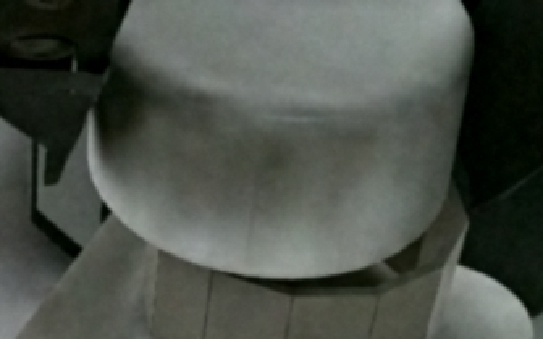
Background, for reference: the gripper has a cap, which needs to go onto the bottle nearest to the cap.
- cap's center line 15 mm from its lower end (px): (282, 57)
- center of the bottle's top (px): (308, 197)
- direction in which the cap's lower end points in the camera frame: [-0.02, 0.67, 0.74]
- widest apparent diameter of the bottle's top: 315 px
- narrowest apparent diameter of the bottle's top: 185 px
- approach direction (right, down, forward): [-0.02, 0.68, 0.74]
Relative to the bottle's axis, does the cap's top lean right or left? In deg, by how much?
0 degrees
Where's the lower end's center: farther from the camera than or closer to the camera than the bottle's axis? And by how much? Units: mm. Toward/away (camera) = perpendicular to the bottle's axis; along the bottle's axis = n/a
2 mm farther
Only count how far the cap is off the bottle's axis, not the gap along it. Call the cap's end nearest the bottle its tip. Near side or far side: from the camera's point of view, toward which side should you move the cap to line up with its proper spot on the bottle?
Near side
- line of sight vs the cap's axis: 55 degrees
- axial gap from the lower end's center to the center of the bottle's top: 2 mm
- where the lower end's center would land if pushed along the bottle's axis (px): (263, 182)
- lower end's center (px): (265, 169)
